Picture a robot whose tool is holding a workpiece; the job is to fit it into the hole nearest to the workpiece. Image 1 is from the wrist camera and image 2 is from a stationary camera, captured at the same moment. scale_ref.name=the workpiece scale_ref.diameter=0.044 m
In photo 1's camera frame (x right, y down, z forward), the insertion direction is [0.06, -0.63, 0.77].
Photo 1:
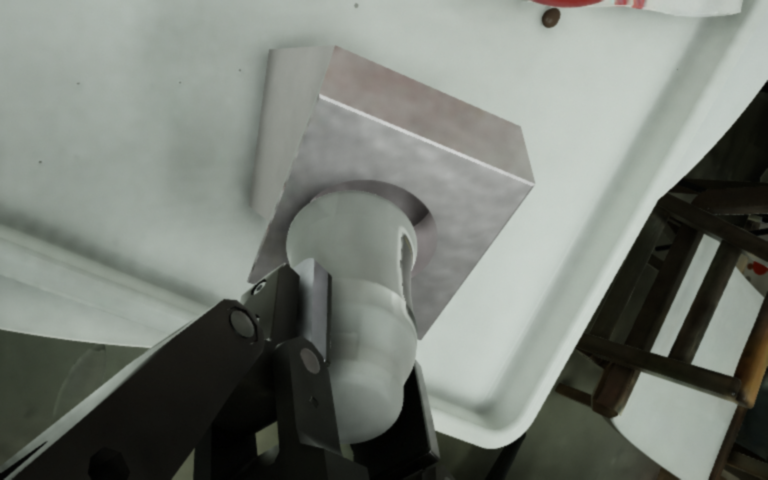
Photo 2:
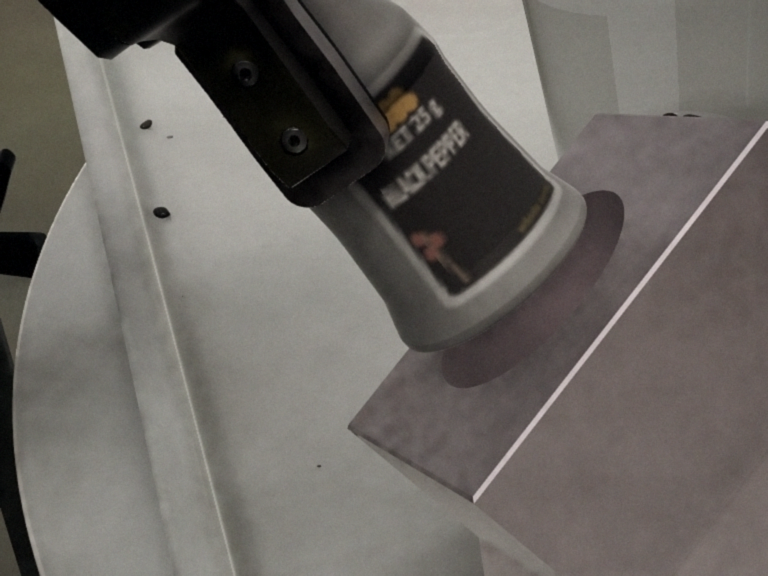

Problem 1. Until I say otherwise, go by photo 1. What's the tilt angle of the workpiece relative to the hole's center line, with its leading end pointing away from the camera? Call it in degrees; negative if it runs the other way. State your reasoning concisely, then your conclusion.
If it were straight, the workpiece would be seen about 41° from end-on
It's seen about 34° from end-on
Its rear end leans 41 - 34 = 7° toward the camera, so its leading end points away from the camera
So: +7
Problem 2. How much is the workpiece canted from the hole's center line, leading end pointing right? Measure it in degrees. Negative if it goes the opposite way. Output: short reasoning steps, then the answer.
Leading end at (352, 246)
50 mm back along its center line: (347, 351)
If it were straight, that would be at (333, 364)
The difference has a component of 11.9 px right
At about 3.71 px/mm, that's 11.9 / 3.71 = 3.2 mm
Its rear end leans asin(3.2 / 50) = 4° that way, so its leading end points left
So: -4
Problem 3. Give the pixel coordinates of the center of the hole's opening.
(368, 237)
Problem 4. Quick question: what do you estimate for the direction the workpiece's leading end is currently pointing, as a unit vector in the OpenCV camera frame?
[-0.02, -0.55, 0.83]
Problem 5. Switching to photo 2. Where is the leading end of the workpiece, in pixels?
(495, 273)
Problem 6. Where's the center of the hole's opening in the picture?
(530, 287)
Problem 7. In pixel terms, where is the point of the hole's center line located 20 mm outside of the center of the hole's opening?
(455, 220)
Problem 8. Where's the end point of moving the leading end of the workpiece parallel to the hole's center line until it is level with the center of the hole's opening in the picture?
(516, 291)
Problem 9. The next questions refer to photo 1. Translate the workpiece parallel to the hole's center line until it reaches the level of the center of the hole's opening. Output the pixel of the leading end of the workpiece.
(353, 236)
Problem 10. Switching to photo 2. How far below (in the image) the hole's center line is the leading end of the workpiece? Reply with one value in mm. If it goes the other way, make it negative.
+2.4
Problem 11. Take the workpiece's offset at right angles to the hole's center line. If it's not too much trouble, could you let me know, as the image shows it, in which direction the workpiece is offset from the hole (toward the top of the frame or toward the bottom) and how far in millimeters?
Toward the bottom of the frame, 2.4 mm
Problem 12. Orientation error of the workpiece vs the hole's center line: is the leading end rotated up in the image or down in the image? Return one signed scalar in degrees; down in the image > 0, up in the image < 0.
+7
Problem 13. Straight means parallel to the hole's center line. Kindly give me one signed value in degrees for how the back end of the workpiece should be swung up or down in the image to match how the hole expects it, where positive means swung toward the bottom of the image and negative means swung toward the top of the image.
+7°
